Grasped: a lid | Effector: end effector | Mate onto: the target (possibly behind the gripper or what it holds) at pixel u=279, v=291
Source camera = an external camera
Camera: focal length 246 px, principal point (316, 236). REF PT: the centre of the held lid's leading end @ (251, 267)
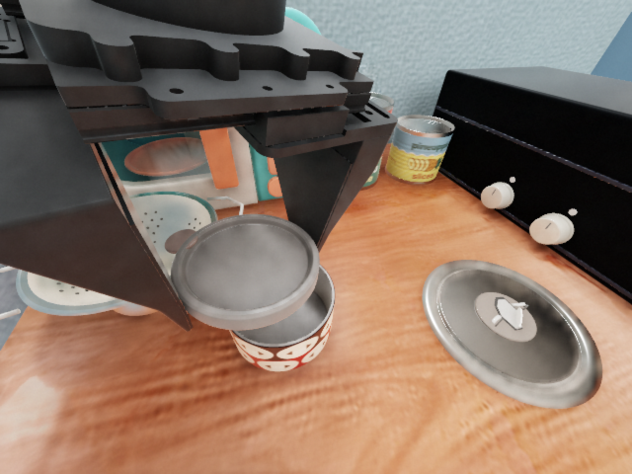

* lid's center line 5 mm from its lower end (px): (250, 260)
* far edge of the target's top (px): (271, 252)
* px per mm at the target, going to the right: 1.8
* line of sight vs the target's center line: 35 degrees
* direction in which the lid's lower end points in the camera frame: [-0.09, 0.76, 0.65]
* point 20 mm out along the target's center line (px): (276, 268)

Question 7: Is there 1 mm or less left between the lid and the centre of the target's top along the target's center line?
no
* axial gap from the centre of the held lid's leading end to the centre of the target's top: 2.24 cm
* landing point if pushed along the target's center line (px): (257, 294)
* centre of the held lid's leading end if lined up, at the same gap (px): (276, 265)

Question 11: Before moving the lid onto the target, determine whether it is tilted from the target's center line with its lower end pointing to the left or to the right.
left

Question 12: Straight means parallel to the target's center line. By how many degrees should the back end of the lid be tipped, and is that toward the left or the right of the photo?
4°, toward the left.

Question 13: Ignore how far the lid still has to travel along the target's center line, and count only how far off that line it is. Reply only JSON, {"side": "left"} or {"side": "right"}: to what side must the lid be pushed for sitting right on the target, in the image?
{"side": "right"}
